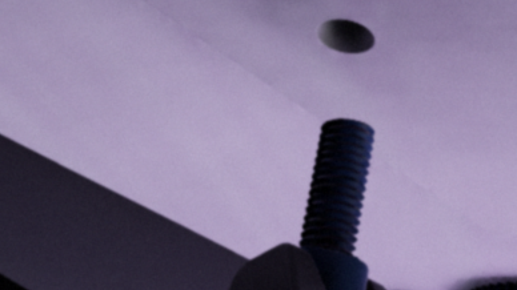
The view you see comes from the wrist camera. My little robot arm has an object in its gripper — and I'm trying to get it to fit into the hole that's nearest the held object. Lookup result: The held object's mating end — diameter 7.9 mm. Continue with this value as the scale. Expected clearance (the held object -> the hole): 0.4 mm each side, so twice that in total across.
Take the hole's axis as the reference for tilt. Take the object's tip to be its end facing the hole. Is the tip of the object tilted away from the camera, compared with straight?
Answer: No
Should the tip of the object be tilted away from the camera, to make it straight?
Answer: Yes
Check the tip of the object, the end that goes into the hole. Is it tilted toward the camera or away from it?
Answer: Toward the camera
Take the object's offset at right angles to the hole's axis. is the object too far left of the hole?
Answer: no
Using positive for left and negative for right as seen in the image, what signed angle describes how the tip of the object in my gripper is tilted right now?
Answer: 2°
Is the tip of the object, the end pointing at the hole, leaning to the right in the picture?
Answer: No
